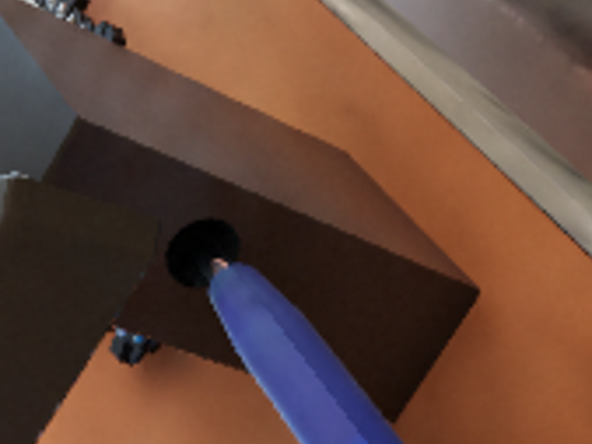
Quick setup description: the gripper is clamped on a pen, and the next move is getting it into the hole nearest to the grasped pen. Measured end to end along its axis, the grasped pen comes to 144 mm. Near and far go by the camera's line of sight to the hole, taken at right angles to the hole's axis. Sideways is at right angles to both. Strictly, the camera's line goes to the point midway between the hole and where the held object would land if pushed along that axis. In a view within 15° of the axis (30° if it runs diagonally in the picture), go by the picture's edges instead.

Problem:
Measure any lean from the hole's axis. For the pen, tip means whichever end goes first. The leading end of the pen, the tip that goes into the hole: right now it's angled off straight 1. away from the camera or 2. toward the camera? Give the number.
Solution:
1
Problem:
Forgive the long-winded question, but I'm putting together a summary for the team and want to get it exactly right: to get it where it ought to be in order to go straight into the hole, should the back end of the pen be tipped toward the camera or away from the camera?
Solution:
Away
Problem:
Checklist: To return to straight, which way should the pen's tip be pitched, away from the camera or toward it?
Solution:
The tip should be pitched 5.7° toward the camera.
